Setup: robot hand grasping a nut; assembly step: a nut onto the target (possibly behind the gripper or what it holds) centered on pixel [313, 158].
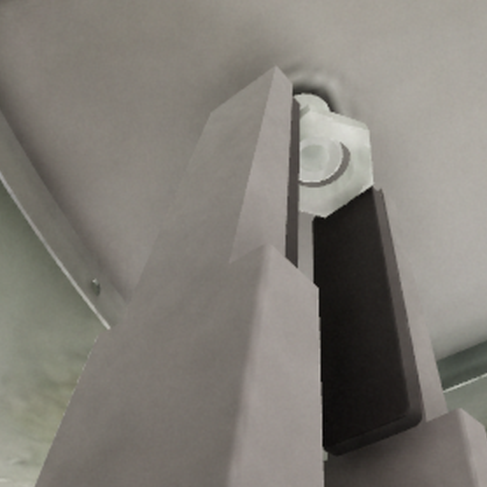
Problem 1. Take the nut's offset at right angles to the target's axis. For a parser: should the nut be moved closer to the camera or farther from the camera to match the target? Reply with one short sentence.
It should be moved farther from the camera.
